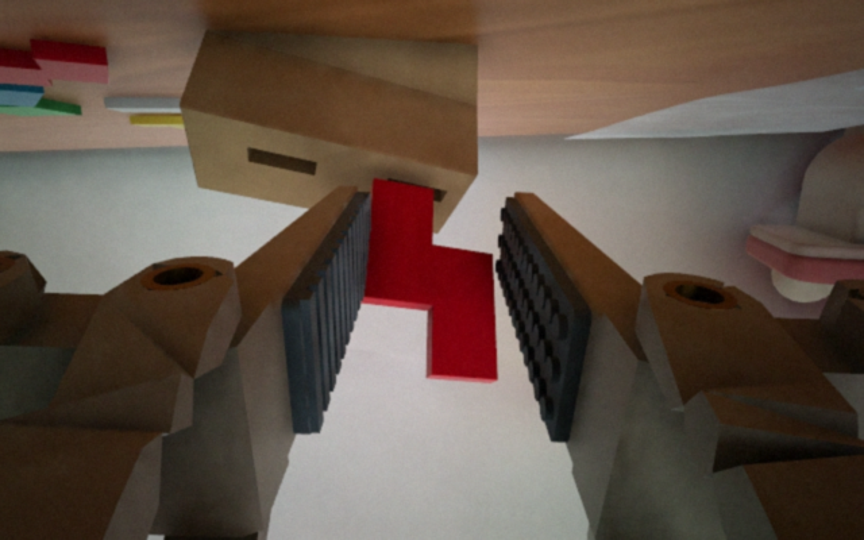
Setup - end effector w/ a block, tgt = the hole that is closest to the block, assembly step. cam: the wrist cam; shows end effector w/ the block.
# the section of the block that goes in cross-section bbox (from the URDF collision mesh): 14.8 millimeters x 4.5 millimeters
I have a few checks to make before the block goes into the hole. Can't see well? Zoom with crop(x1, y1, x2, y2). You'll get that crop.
crop(130, 50, 510, 430)
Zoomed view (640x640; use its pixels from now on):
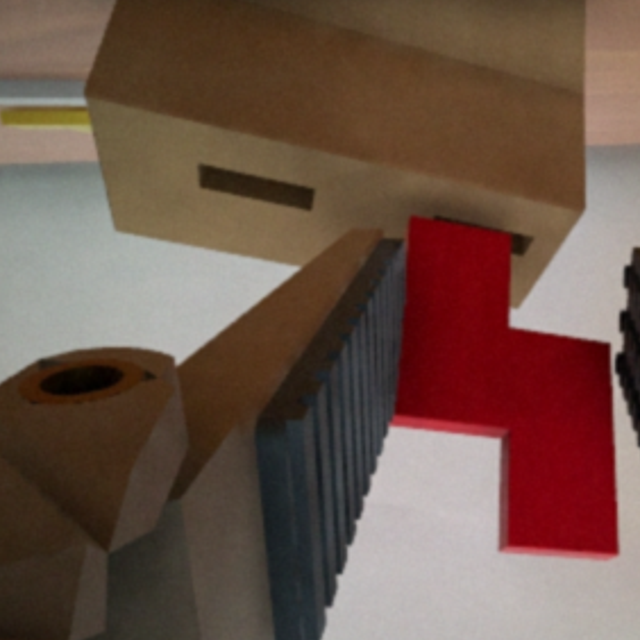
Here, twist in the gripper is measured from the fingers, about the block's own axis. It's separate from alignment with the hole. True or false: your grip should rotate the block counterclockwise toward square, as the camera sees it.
True
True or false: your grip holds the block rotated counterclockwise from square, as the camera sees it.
False
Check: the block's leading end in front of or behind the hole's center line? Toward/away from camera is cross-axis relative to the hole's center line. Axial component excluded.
in front
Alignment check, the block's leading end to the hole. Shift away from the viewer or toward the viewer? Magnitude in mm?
away, 5.8 mm
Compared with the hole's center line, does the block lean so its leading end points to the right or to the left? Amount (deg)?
left, 1°
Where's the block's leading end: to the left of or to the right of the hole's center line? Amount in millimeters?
left, 3.3 mm
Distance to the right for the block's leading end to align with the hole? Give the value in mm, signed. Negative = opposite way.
+3.3
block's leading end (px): (458, 232)
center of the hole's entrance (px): (480, 236)
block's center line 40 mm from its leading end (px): (444, 505)
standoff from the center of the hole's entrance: 3.7 mm
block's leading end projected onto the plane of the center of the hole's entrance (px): (459, 211)
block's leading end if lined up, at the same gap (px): (479, 256)
